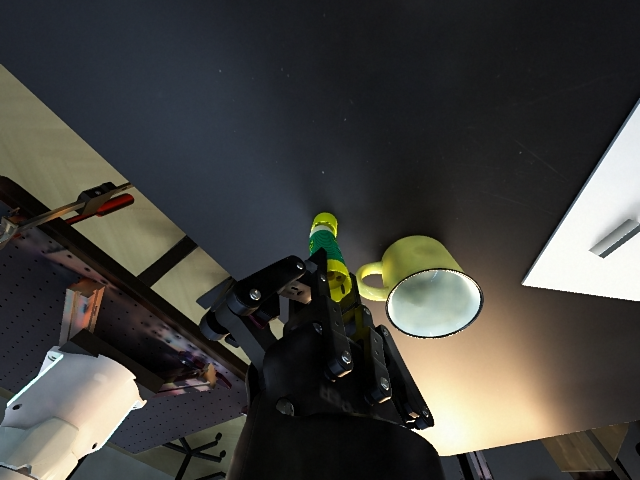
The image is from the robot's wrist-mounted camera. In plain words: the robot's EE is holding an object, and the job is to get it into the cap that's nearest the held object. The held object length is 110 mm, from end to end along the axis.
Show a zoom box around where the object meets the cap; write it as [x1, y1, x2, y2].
[290, 210, 390, 310]
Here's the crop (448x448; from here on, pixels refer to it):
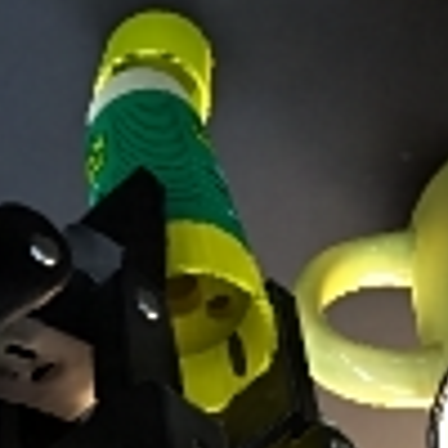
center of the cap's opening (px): x=150, y=102
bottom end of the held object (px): x=139, y=111
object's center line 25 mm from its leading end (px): x=147, y=148
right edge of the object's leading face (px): x=185, y=118
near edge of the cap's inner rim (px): x=160, y=55
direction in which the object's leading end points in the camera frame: [-0.07, -0.37, 0.93]
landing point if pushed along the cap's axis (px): x=140, y=104

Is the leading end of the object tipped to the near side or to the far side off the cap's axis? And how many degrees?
far side, 8°

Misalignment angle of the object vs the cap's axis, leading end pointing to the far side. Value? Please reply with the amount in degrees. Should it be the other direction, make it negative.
8

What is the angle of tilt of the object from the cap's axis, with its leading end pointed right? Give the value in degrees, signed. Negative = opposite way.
-9

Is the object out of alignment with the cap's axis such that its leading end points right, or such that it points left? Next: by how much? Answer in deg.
left, 9°
